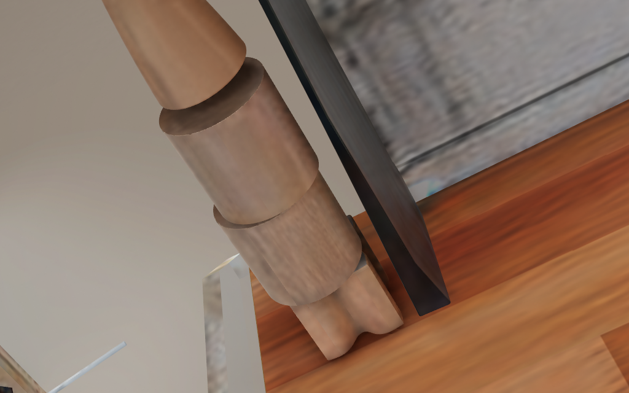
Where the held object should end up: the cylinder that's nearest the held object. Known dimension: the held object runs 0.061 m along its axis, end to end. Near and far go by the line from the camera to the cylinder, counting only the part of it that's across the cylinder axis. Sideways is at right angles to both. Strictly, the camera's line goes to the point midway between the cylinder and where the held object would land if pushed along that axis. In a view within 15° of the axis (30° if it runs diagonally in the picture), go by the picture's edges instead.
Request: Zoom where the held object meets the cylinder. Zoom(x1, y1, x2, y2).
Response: zoom(120, 0, 330, 210)
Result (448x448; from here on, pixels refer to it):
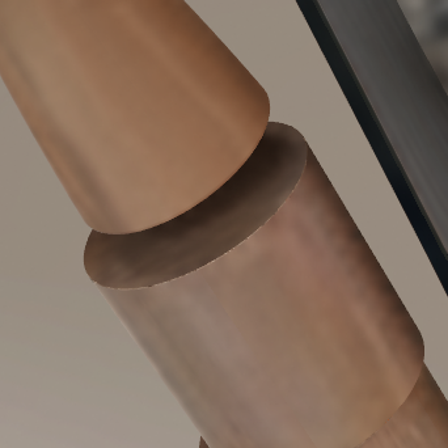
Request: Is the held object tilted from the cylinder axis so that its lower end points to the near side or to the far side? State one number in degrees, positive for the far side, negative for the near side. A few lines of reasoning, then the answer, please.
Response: Lower end at (175, 157)
20 mm back along its center line: (71, 15)
If it were straight, that would be at (79, 8)
The difference has a component of 2.1 px to the near side
At about 3.43 px/mm, that's 2.1 / 3.43 = 0.6 mm
Its tail end leans asin(0.6 / 20) = 2° that way, so its lower end points to the far side
Answer: 2
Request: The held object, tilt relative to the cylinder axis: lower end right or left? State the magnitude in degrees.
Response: 3° right
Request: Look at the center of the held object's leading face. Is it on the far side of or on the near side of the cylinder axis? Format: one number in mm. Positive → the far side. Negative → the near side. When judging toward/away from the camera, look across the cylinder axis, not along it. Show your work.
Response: Lower end at (175, 157), cylinder at (193, 202)
Gap along the axis ≈ 6.8 mm
Pushed straight on, it lands at (206, 204)
Its miss has a component of 9.0 px to the near side
Scale that way ≈ 4.01 px/mm
Offset = 9.0 / 4.01 = 2.2 mm
Answer: -2.2
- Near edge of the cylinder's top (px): (226, 253)
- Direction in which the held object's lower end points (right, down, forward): [0.47, 0.66, 0.59]
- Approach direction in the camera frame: [0.44, 0.70, 0.56]
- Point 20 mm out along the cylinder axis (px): (100, 59)
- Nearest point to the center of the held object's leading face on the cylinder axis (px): (163, 155)
